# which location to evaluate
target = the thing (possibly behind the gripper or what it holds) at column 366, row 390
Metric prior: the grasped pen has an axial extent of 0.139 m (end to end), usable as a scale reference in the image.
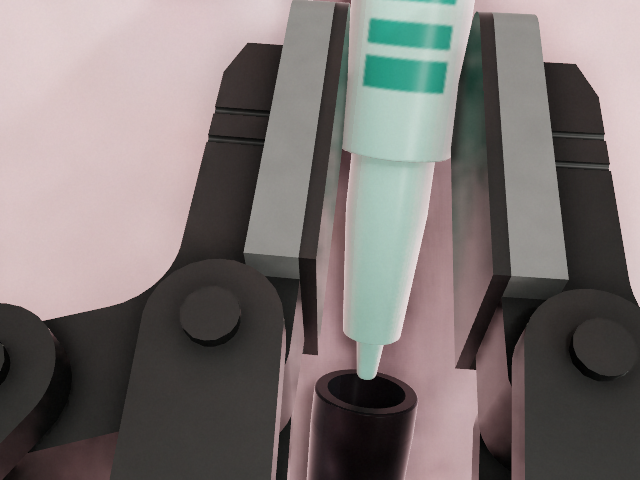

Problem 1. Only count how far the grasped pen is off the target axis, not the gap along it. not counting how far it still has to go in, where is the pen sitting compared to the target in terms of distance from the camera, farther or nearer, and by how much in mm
farther, 3.0 mm

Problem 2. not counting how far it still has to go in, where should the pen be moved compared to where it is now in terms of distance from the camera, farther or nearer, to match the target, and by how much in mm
nearer, 3.0 mm

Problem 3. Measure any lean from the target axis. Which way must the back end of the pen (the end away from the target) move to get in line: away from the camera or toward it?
Away from the camera

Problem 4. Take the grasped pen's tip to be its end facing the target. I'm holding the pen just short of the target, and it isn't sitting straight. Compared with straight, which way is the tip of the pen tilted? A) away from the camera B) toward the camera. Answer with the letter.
A

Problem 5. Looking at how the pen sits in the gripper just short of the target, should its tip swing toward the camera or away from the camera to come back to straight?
Its tip should swing 5° toward the camera.
